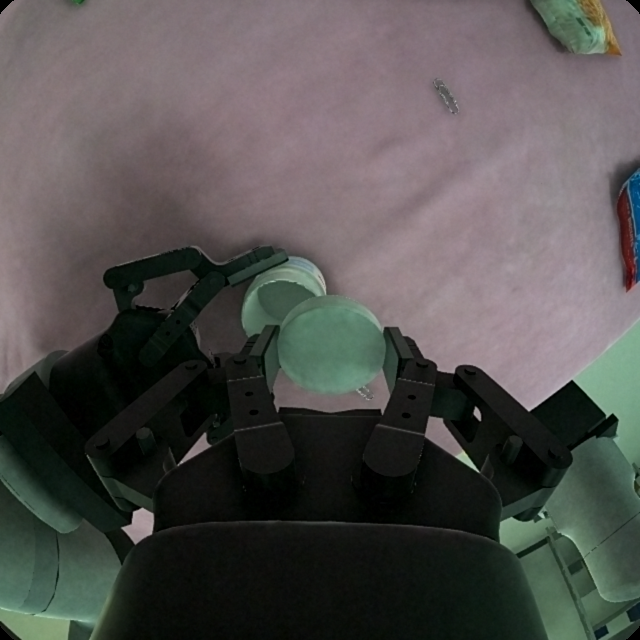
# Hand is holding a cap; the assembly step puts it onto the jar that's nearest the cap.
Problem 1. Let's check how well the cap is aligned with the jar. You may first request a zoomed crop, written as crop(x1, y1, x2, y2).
crop(200, 170, 480, 450)
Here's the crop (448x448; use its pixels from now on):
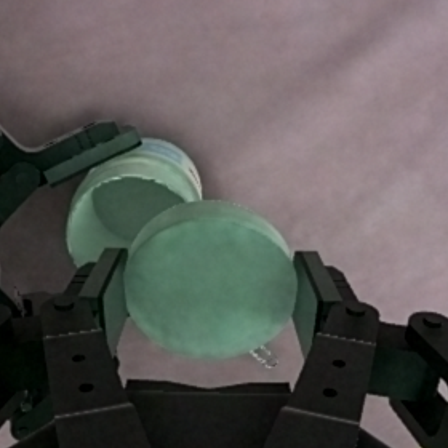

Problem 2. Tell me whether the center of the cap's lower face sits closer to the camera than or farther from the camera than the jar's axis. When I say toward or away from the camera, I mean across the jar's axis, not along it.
farther

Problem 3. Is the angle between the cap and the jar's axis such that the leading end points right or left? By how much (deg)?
right, 3°

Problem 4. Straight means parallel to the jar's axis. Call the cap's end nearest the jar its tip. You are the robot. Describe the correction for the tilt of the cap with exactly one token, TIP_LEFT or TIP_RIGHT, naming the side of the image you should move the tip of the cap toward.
TIP_LEFT

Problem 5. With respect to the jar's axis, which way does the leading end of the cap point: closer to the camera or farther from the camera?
closer

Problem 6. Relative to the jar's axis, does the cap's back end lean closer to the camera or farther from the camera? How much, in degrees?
farther, 6°
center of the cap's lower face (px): (209, 273)
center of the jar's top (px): (131, 238)
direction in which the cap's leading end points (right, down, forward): [0.05, -0.50, 0.86]
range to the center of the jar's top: 16.5 cm
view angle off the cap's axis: 34°
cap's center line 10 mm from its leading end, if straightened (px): (211, 288)
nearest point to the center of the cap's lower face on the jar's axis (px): (128, 247)
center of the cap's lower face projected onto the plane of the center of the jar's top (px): (208, 262)
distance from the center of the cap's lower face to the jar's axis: 27.8 mm
